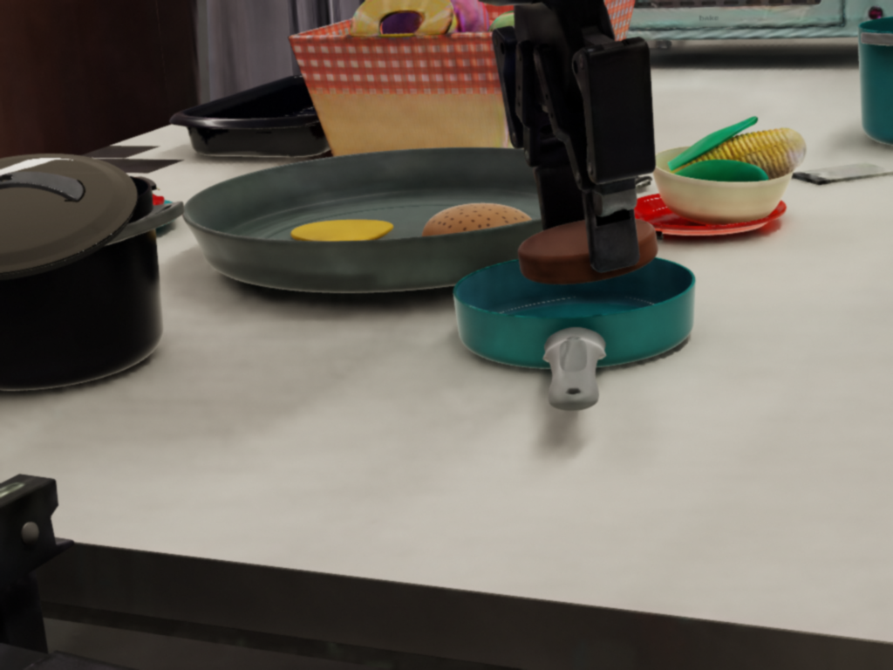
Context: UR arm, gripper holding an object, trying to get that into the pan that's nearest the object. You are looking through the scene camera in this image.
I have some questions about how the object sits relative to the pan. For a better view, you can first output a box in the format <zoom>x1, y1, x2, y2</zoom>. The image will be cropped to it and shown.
<zoom>363, 0, 893, 530</zoom>
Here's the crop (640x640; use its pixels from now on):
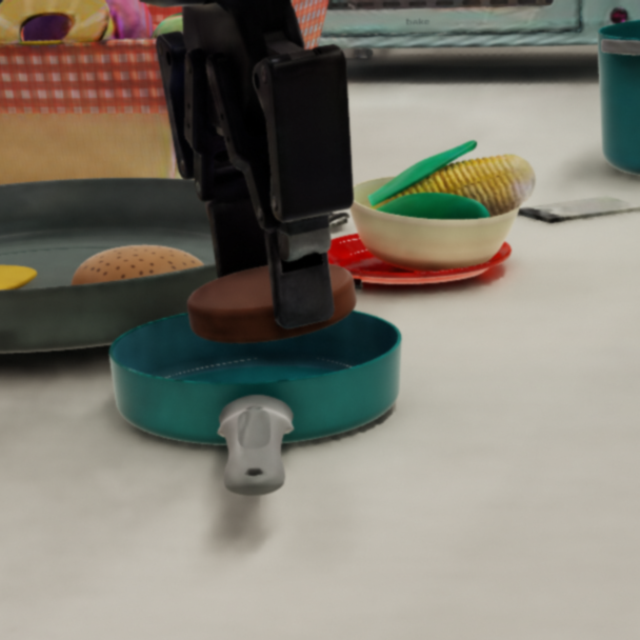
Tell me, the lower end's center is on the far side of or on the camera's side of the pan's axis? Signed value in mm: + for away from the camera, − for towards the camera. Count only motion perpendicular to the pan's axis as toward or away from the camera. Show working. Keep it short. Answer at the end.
Lower end at [273, 318], pan at [254, 341]
Gap along the axis ≈ 8.5 mm
Pushed straight in, it lands at [274, 339]
Its miss has a component of 1.2 px away from the camera
Scale that way ≈ 0.68 px/mm
Offset = 1.2 / 0.68 = 1.8 mm
=> +1.8
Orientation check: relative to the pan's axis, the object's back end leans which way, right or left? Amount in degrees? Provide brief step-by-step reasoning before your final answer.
Lower end at [273, 318]
10 mm back along its center line: [269, 293]
If it were straight, that would be at [272, 293]
The difference has a component of 2.7 px left
At about 2.59 px/mm, that's 2.7 / 2.59 = 1.0 mm
Its back end leans asin(1.0 / 10) = 6° that way, so its lower end points right
=> 6 degrees left
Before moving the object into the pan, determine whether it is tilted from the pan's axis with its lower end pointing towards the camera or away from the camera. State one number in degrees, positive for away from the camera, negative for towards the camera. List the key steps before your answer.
Lower end at [273, 318]
10 mm back along its center line: [269, 293]
If it were straight, that would be at [272, 293]
The difference has a component of 0.1 px towards the camera
At about 0.63 px/mm, that's 0.1 / 0.63 = 0.2 mm
Its back end leans asin(0.2 / 10) = 1° that way, so its lower end points away from the camera
=> +1
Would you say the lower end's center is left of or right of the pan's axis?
right
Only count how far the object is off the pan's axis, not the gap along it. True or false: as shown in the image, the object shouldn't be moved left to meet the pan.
False
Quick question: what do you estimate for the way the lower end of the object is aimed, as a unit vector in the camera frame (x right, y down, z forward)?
[0.17, 0.94, 0.30]
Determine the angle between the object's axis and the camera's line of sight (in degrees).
74
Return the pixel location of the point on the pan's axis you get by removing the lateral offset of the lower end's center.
[253, 320]
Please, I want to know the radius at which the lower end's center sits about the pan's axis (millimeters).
8.1
